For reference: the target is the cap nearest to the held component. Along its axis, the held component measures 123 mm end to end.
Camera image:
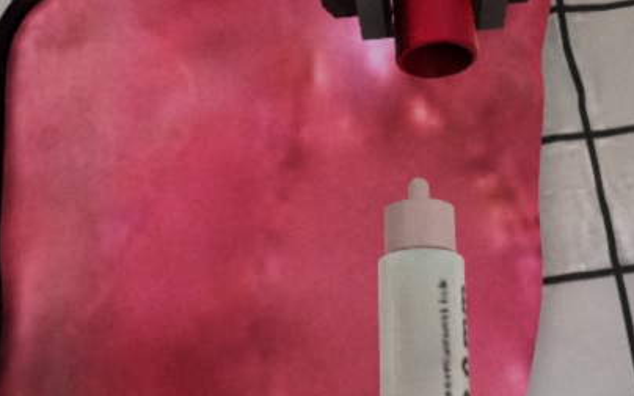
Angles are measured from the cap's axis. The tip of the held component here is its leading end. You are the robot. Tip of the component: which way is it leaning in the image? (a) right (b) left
a

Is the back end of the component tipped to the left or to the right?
left

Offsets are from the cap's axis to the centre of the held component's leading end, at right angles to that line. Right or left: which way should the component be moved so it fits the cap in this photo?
right

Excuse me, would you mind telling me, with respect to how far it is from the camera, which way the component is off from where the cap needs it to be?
Too near the camera
